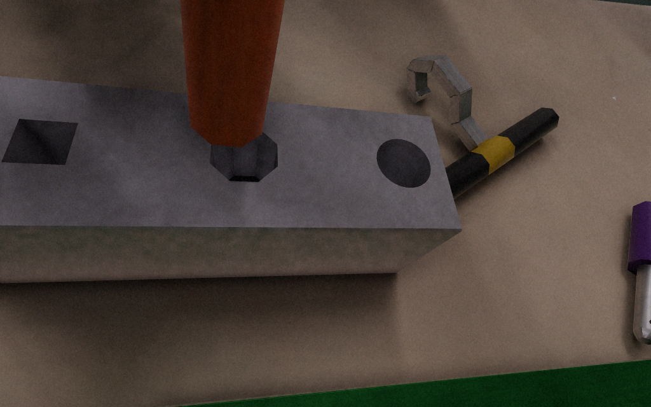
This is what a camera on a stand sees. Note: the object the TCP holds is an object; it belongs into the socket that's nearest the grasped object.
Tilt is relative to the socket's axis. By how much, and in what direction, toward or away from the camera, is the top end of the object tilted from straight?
5° away from the camera

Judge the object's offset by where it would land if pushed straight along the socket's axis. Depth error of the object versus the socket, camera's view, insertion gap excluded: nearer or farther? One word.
nearer

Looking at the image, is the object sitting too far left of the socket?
Yes

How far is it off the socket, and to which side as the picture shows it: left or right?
3.9 mm to the left

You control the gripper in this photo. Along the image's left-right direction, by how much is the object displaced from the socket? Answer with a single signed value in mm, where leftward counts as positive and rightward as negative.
+3.9 mm

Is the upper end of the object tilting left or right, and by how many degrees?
Right, 4 degrees
